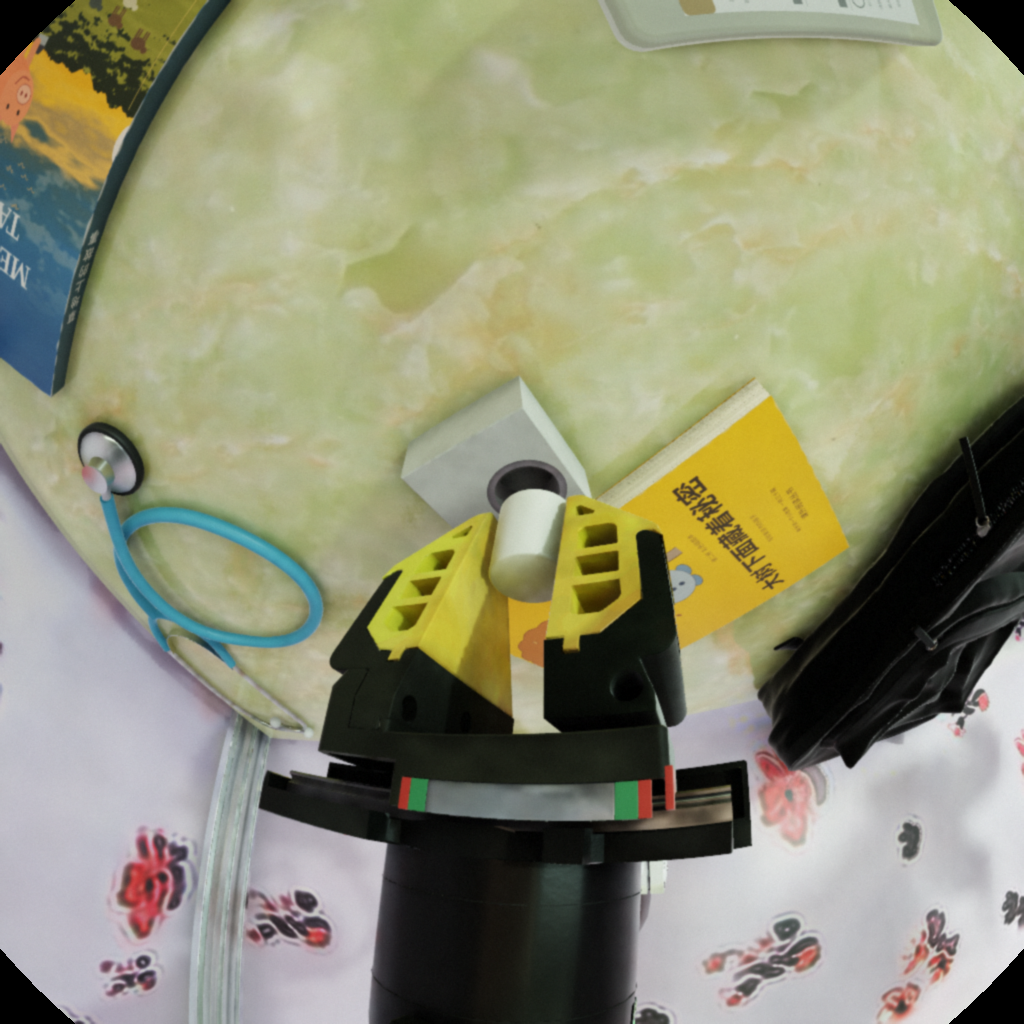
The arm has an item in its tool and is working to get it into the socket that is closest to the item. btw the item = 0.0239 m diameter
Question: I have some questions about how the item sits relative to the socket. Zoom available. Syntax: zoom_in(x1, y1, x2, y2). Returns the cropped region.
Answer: zoom_in(430, 330, 710, 610)
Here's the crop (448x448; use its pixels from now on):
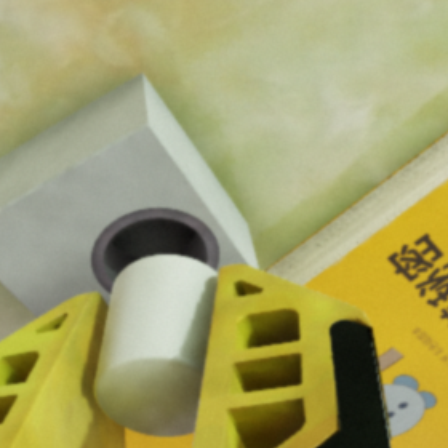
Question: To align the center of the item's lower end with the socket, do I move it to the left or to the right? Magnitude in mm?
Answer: 2.4 mm left
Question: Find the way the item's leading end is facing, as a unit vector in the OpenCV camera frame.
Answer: [0.11, -0.69, 0.72]
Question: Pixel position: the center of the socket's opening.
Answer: (155, 259)
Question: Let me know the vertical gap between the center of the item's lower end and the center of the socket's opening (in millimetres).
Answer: 29.6
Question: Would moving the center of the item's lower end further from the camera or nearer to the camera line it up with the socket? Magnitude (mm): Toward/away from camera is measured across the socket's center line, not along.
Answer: 14.5 mm further
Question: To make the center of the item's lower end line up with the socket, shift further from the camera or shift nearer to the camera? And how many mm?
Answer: 14.5 mm further
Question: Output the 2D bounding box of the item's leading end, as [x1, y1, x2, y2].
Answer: [111, 254, 229, 339]
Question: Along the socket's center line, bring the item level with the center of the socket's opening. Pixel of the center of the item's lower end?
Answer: (160, 211)
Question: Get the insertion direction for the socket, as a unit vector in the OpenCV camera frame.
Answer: [-0.04, -0.68, 0.73]
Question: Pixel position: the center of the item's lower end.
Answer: (170, 299)
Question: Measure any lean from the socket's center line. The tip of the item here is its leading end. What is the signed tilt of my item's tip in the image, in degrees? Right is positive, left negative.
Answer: 9°
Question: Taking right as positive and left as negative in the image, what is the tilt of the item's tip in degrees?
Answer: 9°
